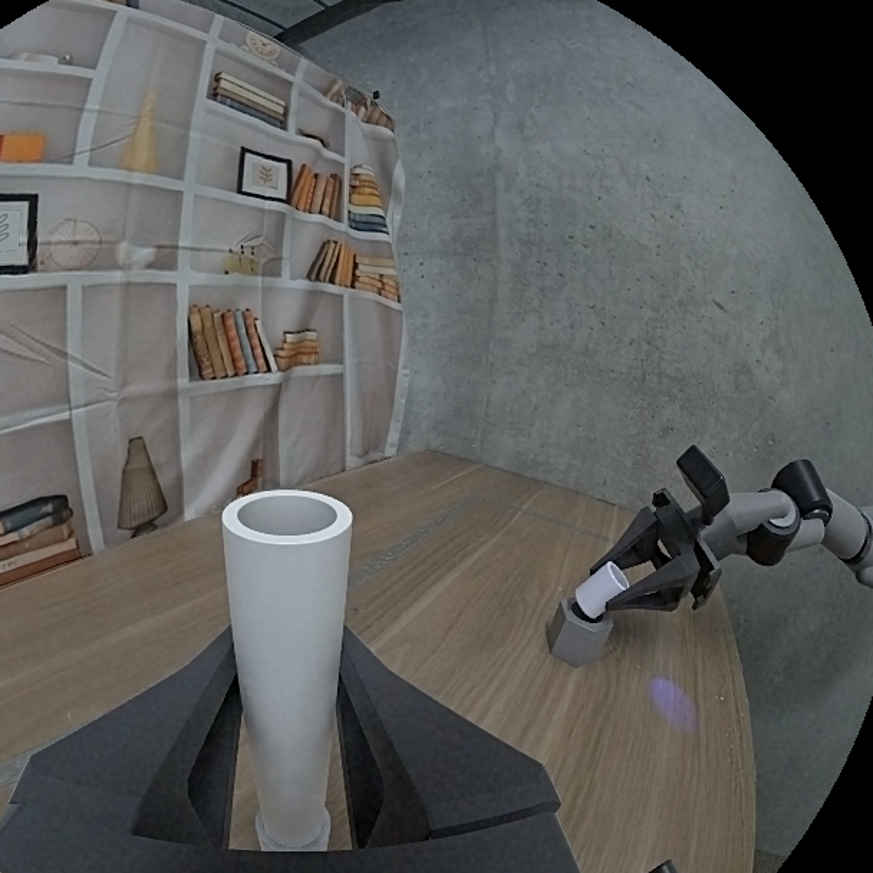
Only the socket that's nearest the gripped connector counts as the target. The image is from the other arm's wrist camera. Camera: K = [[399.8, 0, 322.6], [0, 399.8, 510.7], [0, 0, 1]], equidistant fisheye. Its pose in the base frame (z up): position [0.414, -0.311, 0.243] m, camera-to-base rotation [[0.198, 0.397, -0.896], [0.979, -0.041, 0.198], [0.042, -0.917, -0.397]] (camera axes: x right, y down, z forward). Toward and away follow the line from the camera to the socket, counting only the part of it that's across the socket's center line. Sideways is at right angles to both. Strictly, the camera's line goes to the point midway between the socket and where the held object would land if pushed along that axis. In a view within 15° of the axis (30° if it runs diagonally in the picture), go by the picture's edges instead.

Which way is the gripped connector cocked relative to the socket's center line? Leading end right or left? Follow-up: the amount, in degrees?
29 deg left
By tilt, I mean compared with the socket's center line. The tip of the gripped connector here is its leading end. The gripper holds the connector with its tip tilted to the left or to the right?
The tip is tilted to the left.
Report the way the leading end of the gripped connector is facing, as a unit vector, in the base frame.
[-0.38, -0.31, -0.87]
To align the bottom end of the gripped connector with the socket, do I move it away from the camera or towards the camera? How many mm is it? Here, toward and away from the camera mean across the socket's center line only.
Unclear from this view: somewhere between 1.0 mm away and 13.0 mm away. I'd look again from closer, or from another side.
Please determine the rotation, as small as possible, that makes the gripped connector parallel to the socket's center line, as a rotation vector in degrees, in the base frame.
[18, -23, 0]
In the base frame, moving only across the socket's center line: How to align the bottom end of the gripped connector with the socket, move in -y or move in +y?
+y
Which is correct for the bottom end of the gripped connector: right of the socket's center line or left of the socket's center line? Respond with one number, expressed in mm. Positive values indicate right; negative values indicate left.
-4.9
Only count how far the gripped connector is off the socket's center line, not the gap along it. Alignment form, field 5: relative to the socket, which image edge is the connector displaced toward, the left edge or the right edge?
Left edge
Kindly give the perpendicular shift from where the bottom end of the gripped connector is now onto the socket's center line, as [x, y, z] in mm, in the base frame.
[0.5, 8.2, 0.0]
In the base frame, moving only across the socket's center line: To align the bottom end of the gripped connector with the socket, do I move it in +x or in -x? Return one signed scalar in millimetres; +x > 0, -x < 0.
0.5
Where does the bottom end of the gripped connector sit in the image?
(585, 603)
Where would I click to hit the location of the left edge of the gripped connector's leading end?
(574, 590)
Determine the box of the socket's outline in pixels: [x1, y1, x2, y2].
[570, 601, 603, 623]
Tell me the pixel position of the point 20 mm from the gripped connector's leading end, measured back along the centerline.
(601, 591)
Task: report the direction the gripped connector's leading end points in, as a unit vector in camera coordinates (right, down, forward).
[-0.41, 0.66, 0.63]
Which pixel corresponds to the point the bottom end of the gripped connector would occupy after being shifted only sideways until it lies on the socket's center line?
(591, 602)
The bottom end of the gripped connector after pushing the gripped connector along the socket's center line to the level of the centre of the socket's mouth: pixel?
(581, 613)
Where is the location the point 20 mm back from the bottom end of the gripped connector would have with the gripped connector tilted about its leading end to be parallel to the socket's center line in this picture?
(592, 585)
